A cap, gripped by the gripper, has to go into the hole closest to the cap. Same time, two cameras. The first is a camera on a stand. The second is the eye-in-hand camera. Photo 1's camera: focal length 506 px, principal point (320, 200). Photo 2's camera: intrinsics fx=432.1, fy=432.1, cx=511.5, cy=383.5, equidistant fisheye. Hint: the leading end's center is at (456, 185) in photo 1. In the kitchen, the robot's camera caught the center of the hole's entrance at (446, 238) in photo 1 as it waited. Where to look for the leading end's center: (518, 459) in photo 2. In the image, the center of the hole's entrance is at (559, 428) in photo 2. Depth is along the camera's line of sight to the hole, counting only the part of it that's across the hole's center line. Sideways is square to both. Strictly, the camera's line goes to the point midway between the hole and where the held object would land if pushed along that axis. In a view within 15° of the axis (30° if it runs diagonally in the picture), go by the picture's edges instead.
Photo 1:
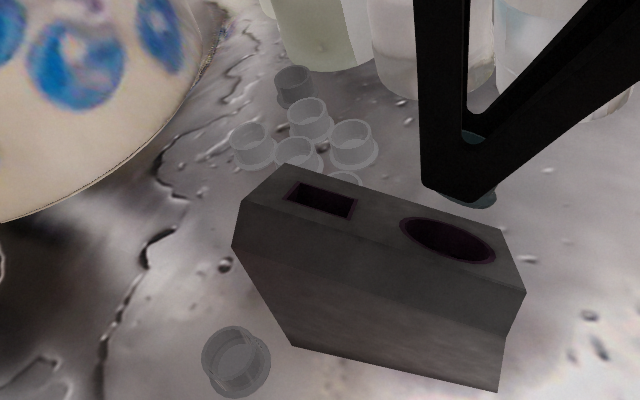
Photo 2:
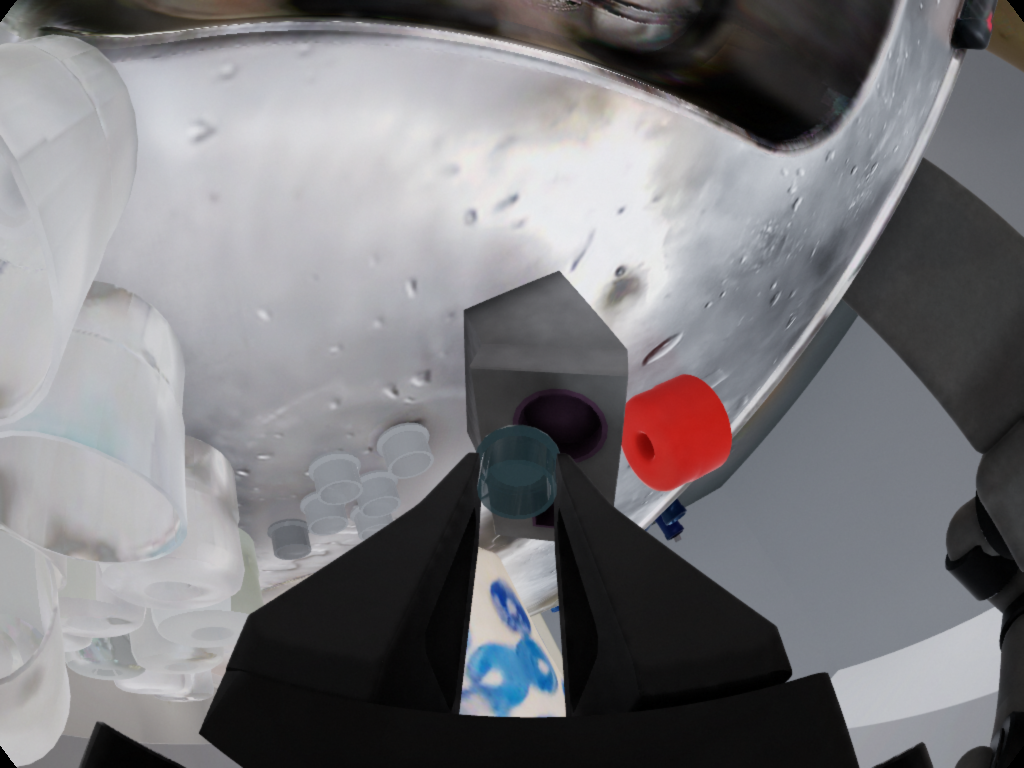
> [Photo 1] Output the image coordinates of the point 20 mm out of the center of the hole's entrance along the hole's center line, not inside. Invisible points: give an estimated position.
(472, 171)
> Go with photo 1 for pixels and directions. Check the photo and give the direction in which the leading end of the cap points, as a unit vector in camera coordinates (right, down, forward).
[-0.32, 0.80, 0.51]
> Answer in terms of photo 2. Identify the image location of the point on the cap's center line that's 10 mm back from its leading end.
(517, 483)
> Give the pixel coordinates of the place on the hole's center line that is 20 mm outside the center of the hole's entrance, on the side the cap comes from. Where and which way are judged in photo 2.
(549, 478)
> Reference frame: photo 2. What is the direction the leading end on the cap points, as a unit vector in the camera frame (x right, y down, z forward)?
[0.03, -0.45, 0.89]
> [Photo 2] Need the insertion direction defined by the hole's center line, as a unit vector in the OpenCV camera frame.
[0.21, -0.54, 0.82]
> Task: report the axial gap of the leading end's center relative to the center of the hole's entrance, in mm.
12.8
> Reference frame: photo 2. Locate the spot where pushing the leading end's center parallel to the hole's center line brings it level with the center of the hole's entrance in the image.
(526, 429)
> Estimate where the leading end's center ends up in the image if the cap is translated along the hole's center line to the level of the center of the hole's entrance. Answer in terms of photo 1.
(441, 225)
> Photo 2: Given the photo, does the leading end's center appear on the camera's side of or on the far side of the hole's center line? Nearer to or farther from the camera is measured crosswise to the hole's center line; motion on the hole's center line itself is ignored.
far side
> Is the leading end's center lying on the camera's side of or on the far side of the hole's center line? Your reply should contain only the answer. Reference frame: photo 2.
far side
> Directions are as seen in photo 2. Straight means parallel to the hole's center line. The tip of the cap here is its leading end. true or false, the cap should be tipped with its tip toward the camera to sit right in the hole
true
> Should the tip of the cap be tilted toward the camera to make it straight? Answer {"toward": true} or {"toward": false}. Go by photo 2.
{"toward": true}
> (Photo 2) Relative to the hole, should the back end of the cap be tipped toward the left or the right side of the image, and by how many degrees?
Toward the left side, 9.1 degrees
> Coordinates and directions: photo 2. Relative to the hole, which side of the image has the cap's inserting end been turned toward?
Left
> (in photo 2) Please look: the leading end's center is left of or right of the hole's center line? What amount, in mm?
9.1 mm left
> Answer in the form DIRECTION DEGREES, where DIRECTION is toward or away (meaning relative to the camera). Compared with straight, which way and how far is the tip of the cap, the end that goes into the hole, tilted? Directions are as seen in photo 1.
away 9.6
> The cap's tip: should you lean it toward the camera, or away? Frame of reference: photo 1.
toward
